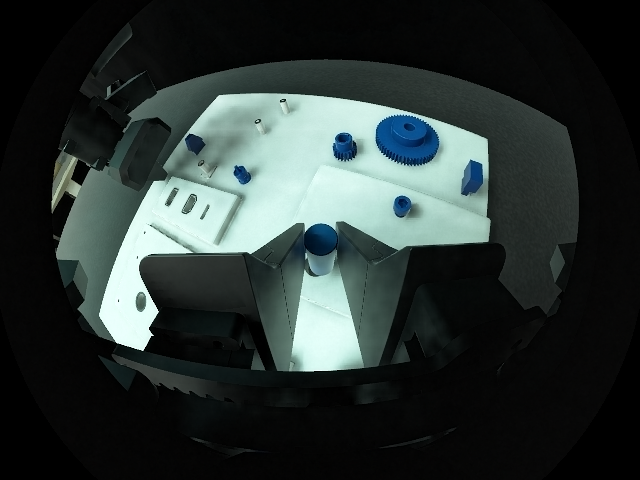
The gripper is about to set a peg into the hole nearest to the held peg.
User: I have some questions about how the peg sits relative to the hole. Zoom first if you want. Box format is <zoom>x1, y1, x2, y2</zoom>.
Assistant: <zoom>260, 200, 360, 300</zoom>
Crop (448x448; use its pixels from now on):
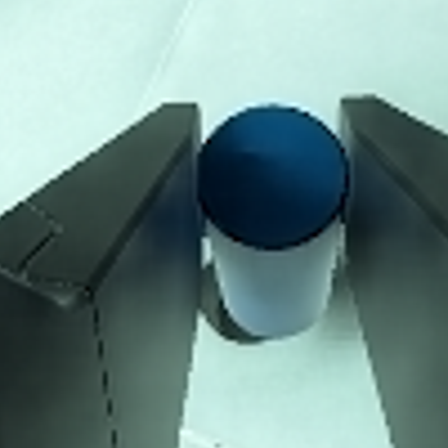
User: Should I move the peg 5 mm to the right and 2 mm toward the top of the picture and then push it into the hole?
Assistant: Not yet. That move goes the wrong way. Tilt the peg's back end 9° to the left, pivoting on its bottom. Shift the peg 5 mm to the left and 2 mm toward the top of the picture. Then guide it straight in.
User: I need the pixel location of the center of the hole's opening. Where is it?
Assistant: (251, 290)
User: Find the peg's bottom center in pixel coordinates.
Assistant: (275, 287)
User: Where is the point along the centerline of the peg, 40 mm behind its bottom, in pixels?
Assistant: (273, 202)
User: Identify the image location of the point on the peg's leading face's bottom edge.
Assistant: (275, 339)
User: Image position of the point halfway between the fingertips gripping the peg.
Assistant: (259, 145)
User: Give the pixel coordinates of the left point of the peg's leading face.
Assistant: (222, 287)
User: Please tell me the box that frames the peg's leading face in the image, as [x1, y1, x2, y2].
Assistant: [222, 236, 329, 339]
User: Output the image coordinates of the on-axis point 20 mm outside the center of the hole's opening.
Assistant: (224, 258)
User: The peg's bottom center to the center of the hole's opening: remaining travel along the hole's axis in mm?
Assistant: 8 mm
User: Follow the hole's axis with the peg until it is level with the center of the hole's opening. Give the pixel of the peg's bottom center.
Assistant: (283, 298)
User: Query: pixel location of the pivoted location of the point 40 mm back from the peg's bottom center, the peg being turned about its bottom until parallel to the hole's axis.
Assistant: (217, 206)
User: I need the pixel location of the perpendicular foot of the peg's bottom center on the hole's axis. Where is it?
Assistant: (241, 278)
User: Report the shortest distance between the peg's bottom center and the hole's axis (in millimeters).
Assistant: 5 mm
